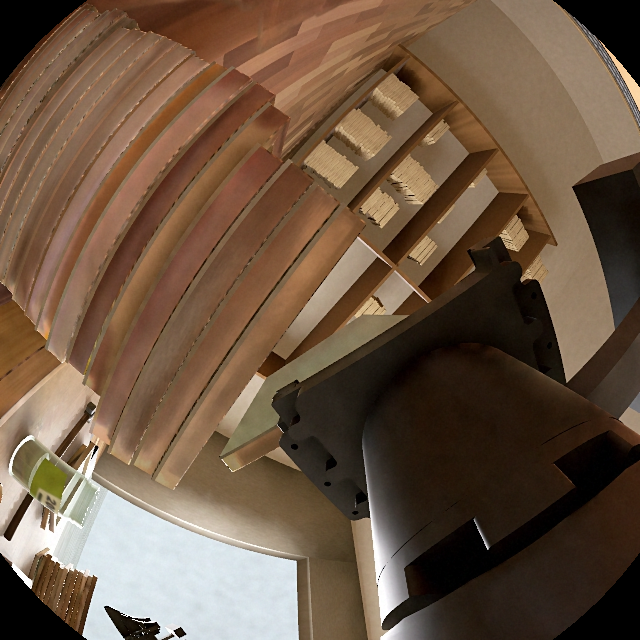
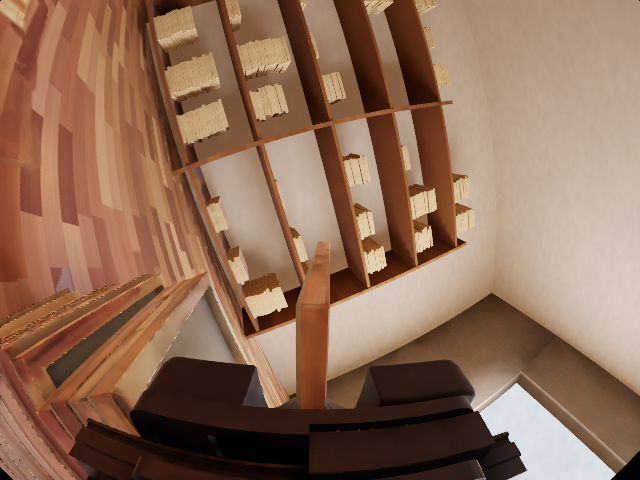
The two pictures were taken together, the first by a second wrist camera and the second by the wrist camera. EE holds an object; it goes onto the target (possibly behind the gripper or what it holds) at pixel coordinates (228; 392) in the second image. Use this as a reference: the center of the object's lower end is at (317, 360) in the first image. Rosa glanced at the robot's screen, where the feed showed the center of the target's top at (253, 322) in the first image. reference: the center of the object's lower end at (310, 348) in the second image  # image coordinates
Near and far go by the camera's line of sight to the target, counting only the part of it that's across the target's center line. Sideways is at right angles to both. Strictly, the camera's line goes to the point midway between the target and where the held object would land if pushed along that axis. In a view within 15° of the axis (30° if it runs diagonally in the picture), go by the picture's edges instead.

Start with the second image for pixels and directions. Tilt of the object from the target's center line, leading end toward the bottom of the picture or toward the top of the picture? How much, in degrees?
24.8° up

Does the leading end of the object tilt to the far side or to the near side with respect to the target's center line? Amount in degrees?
3.0° to the far side

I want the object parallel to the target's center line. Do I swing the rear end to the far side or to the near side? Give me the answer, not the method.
far side

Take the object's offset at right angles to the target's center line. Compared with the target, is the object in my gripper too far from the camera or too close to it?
It's too far from the camera.

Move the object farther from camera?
No

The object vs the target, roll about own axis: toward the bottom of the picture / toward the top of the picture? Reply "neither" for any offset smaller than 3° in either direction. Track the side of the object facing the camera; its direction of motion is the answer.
neither
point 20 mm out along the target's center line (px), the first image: (273, 335)
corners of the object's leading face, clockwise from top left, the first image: (266, 377), (362, 314), (437, 315), (218, 457)
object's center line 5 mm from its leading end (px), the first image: (320, 364)
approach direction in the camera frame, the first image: [-0.77, -0.56, -0.30]
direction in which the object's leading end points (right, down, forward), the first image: [-0.55, -0.83, -0.05]
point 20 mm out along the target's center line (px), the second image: (251, 385)
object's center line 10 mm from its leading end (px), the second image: (322, 348)
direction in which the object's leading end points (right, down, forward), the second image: [-1.00, -0.03, 0.03]
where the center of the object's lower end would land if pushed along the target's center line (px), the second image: (231, 376)
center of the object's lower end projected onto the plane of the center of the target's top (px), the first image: (253, 316)

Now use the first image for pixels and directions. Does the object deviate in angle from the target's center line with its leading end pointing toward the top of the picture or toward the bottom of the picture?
up

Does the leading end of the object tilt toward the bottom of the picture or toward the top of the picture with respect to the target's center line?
up

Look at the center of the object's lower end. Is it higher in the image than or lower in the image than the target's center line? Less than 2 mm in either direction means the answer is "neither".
higher

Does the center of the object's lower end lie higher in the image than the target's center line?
yes
